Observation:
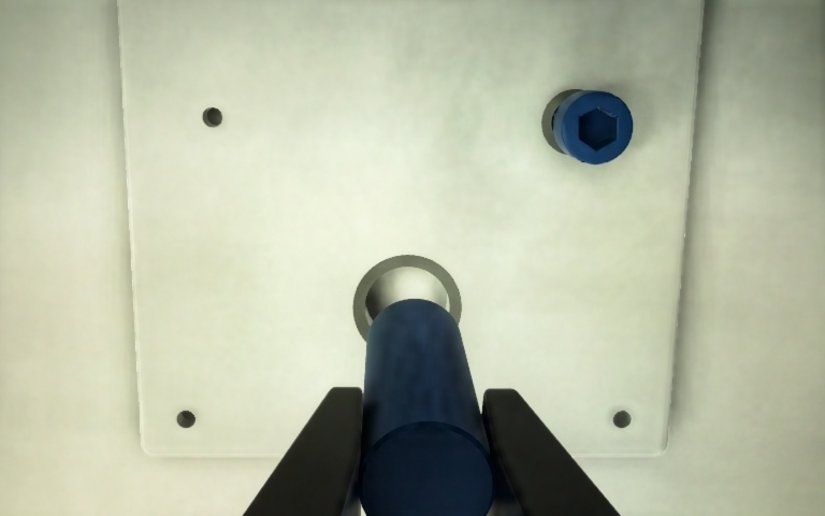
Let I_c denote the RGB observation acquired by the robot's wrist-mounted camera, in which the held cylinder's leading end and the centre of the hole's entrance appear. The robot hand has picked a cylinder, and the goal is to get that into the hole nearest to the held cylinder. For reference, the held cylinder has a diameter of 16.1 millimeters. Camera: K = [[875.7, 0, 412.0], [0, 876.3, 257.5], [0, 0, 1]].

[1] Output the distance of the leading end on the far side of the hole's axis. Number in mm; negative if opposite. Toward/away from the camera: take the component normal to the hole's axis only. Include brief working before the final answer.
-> Leading end at (414, 343), hole at (407, 308)
Gap along the axis ≈ 28.3 mm
Pushed straight in, it lands at (408, 299)
Its miss has a component of 8.1 px towards the camera
Scale that way ≈ 4.8 px/mm
Offset = 8.1 / 4.8 = 1.7 mm
=> -1.7
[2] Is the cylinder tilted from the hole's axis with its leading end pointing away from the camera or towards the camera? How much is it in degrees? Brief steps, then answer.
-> Leading end at (414, 343)
30 mm back along its center line: (421, 417)
If it were straight, that would be at (422, 410)
The difference has a component of 6.9 px away from the camera
At about 6.88 px/mm, that's 6.9 / 6.88 = 1.0 mm
Its rear end leans asin(1.0 / 30) = 2° that way, so its leading end points towards the camera
=> towards, 2°
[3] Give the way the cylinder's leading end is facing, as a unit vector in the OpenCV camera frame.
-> [-0.03, -0.25, 0.97]
